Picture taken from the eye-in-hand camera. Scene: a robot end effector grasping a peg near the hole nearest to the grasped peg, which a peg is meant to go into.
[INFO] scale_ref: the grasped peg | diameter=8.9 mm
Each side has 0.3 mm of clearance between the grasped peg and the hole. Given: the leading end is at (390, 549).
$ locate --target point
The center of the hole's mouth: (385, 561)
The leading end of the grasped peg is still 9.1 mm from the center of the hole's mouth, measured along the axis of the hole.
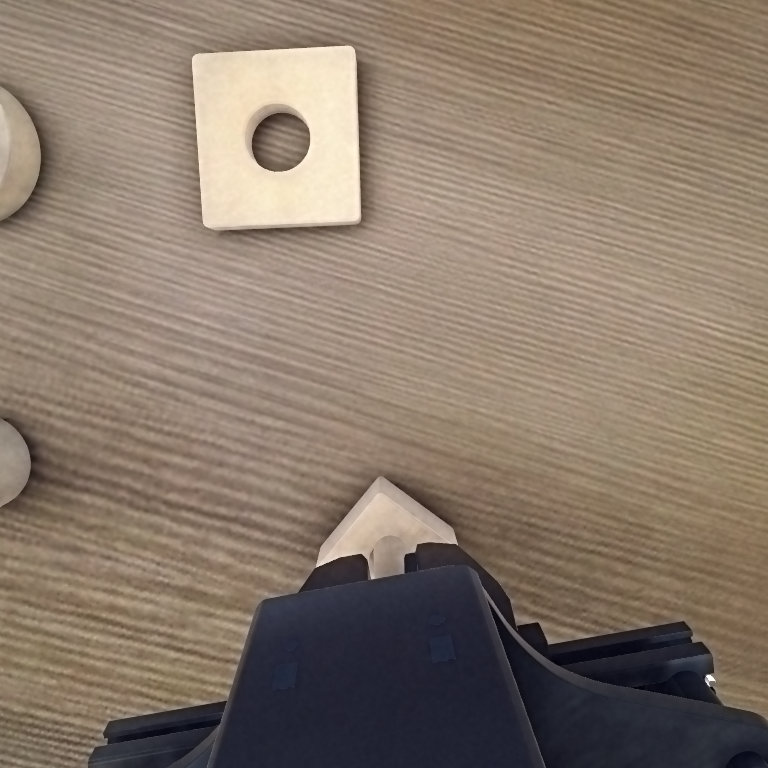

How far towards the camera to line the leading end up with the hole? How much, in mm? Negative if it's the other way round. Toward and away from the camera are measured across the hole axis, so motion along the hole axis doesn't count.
-7
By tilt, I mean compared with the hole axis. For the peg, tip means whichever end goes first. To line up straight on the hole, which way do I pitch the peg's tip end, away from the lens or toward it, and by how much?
Away from the lens, 3°
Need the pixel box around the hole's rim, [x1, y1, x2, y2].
[368, 545, 403, 578]
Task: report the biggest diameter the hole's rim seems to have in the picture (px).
35 px
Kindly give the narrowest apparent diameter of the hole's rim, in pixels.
33 px
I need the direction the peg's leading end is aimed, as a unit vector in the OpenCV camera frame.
[-0.03, -0.20, 0.98]
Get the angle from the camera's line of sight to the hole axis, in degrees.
23 degrees
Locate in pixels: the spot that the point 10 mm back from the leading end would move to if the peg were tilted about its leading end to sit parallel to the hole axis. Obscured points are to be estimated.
(390, 565)
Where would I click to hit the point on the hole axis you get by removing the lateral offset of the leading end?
(385, 575)
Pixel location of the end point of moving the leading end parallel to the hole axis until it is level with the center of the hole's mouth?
(389, 537)
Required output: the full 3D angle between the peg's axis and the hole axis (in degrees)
4 degrees
